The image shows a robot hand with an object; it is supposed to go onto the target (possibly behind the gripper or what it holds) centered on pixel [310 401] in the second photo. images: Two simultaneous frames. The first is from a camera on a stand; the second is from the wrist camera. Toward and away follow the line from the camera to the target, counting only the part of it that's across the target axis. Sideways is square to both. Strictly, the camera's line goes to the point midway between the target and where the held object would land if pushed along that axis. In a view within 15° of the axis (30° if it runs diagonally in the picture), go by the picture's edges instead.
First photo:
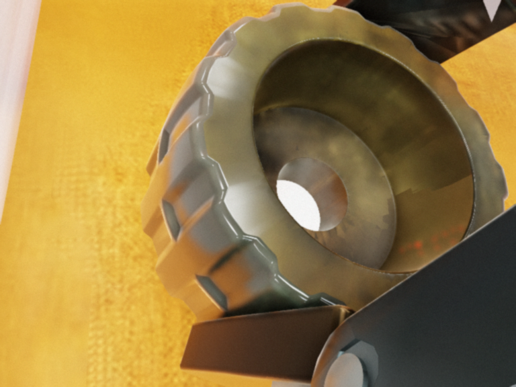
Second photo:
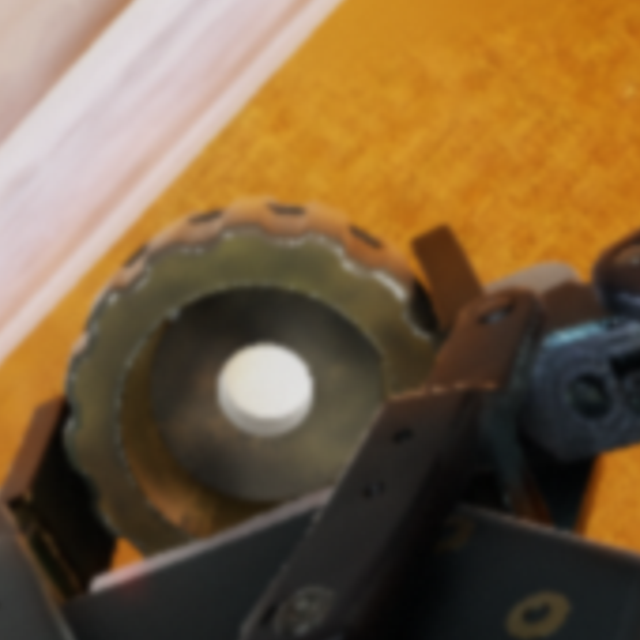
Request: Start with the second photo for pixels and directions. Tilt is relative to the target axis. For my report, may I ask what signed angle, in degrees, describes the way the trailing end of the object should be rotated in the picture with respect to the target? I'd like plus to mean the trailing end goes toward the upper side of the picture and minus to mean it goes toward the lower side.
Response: +2°
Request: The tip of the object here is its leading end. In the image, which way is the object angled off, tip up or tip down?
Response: Tip up
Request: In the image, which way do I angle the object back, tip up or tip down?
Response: Tip down
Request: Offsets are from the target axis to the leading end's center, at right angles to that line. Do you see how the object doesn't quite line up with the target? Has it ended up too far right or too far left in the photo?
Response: It's ended up too far left.
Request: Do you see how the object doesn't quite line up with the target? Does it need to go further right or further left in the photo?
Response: It needs to go further right.
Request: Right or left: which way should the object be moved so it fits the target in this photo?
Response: right
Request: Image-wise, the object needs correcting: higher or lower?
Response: Lower
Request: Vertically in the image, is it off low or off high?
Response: High
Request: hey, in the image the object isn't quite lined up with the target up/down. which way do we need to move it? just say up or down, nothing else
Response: down
